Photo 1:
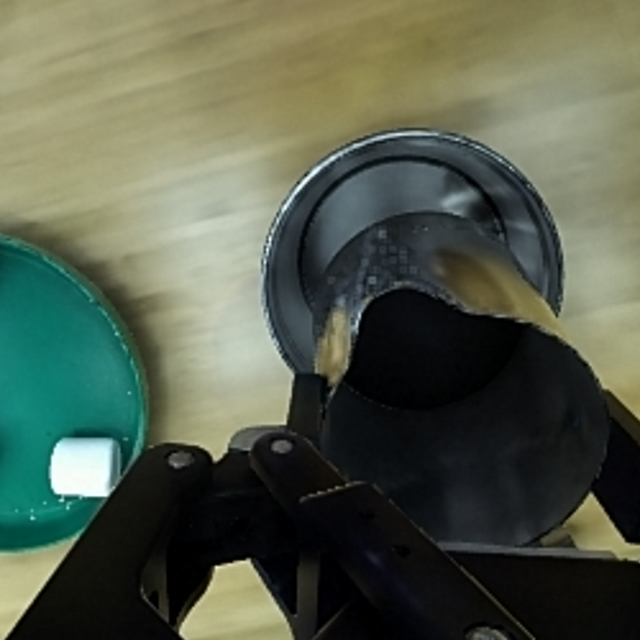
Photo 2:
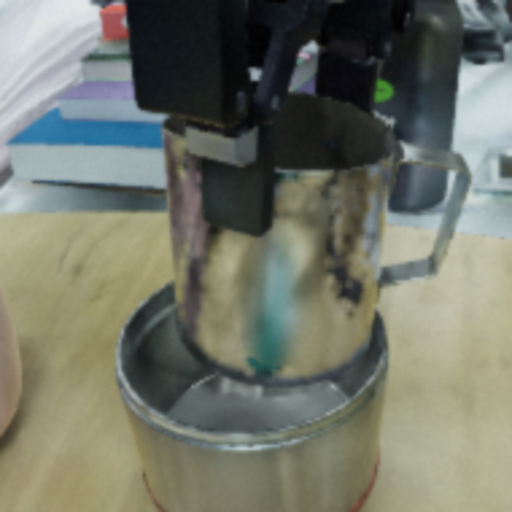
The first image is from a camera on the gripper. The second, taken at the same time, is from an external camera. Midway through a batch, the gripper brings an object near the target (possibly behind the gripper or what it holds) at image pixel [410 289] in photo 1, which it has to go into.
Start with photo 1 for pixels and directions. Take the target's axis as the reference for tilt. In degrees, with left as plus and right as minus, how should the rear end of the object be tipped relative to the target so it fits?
+2.1°
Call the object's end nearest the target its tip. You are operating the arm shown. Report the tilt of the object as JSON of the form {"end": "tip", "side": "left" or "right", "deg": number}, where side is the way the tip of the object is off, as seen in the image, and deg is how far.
{"end": "tip", "side": "left", "deg": 2.1}
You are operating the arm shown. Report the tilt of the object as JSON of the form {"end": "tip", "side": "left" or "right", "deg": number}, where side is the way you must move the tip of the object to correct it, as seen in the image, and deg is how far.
{"end": "tip", "side": "right", "deg": 2.1}
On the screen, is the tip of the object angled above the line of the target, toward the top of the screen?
Yes
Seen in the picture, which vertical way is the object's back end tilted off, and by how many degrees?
Down, 6.4°
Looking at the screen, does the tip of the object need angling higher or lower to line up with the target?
Lower
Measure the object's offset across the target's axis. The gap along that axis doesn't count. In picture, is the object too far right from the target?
Yes
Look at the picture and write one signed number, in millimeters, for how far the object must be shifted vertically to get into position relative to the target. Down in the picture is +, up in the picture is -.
-9.2 mm
